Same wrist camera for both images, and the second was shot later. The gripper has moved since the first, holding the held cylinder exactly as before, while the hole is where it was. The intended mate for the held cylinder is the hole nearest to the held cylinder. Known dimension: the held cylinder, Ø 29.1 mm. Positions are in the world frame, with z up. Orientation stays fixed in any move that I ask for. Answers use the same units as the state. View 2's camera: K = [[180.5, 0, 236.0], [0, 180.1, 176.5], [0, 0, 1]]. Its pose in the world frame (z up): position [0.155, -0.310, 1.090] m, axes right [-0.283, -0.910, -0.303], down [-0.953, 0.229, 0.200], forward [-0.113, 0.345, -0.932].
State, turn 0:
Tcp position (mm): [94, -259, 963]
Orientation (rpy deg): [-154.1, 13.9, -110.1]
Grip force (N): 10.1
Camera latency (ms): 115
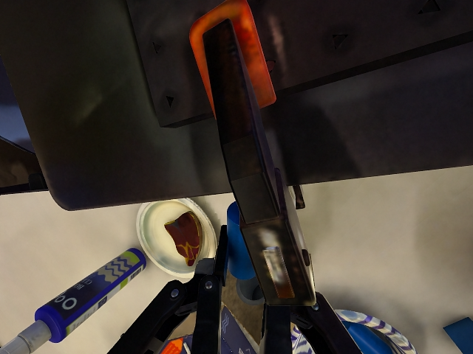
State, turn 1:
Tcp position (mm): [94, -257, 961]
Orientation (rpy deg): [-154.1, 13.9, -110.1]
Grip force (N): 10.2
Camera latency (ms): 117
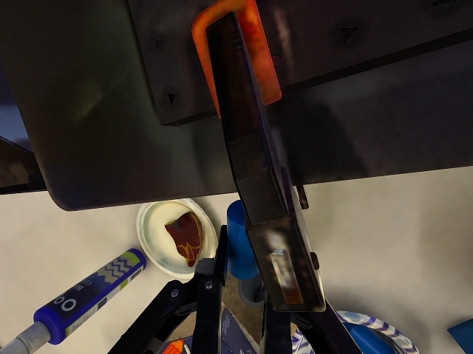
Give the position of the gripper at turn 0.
[94, -259, 963]

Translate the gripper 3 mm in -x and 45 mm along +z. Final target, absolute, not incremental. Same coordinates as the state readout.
[91, -257, 1006]

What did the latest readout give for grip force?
10.2 N
